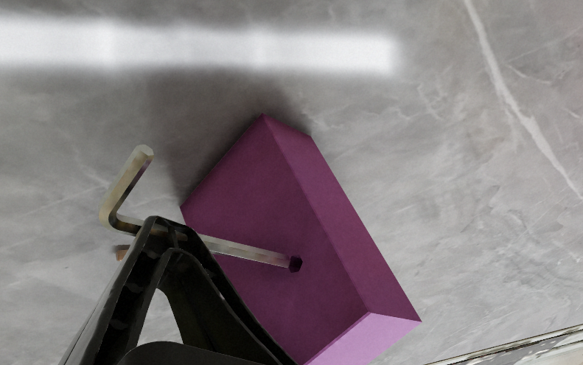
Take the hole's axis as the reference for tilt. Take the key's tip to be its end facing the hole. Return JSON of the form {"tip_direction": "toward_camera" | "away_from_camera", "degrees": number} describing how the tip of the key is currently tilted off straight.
{"tip_direction": "toward_camera", "degrees": 5.2}
